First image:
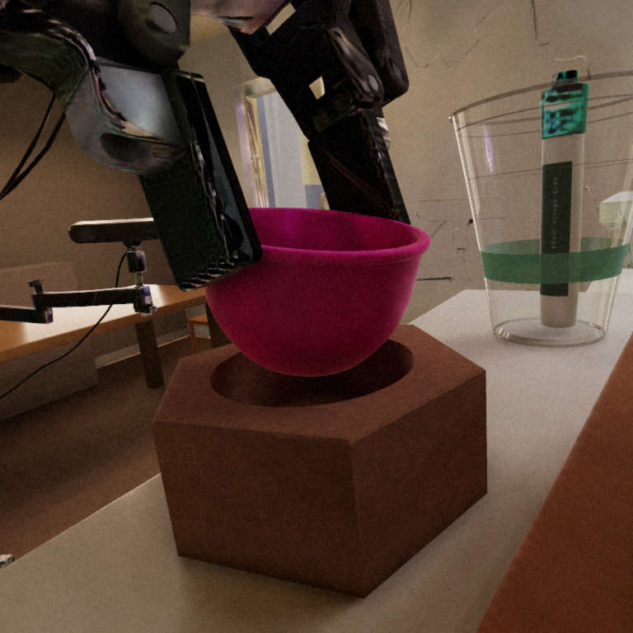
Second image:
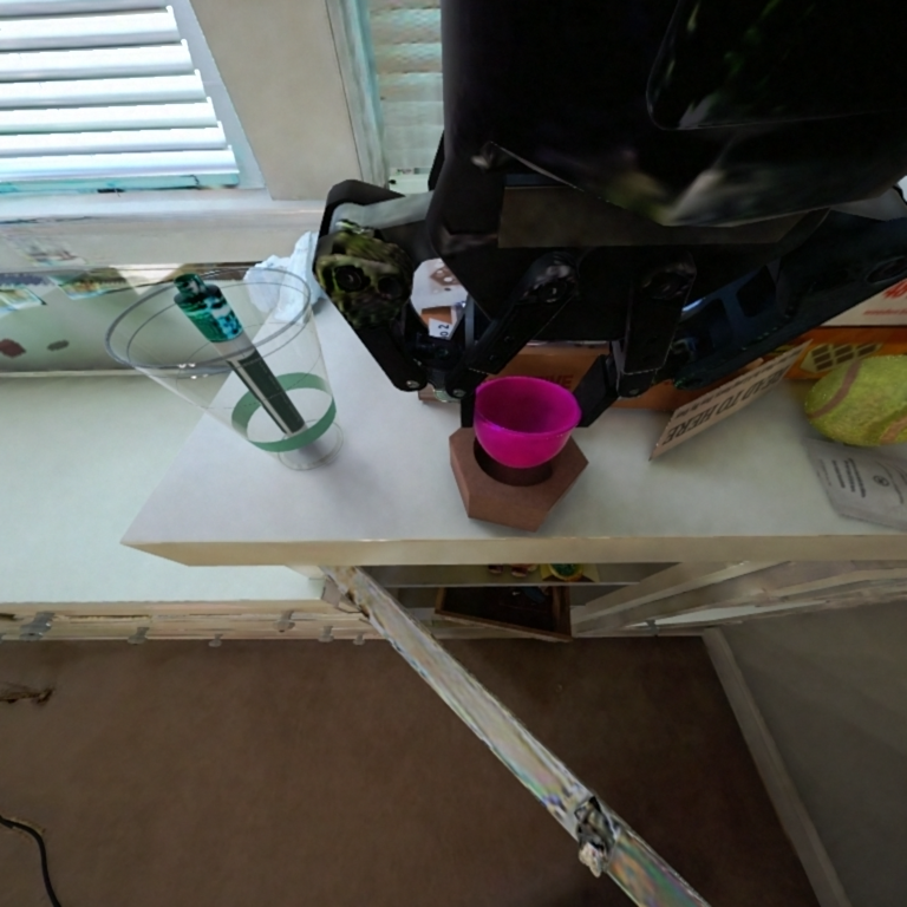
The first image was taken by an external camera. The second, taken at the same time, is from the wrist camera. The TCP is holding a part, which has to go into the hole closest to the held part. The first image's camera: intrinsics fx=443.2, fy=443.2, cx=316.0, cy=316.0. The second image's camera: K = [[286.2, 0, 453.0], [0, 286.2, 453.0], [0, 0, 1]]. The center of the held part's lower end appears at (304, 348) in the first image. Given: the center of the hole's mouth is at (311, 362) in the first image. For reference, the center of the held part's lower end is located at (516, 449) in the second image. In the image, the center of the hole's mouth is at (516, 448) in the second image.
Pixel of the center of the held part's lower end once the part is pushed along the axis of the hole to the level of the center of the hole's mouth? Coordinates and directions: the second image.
(515, 452)
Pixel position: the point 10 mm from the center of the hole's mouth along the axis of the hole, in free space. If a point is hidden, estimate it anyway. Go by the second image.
(518, 439)
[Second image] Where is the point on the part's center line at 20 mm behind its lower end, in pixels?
(520, 423)
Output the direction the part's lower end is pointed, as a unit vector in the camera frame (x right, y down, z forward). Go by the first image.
[-0.07, 0.93, 0.37]
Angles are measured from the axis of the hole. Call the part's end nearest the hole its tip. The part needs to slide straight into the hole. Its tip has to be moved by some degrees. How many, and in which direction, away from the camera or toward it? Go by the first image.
9 degrees, toward the camera.
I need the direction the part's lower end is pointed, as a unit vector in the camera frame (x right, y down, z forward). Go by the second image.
[0.01, 0.74, 0.67]
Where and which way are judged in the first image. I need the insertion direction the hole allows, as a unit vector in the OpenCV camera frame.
[0.10, 0.97, 0.23]
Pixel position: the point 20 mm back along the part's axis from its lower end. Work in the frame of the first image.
(308, 280)
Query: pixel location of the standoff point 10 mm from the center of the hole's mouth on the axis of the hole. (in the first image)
(308, 327)
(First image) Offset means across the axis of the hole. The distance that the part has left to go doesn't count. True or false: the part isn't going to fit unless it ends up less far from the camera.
True
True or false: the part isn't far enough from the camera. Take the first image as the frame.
False
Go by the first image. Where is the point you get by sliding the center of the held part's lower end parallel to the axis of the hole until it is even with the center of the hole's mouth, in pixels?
(305, 359)
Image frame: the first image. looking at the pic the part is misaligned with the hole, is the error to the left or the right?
to the left
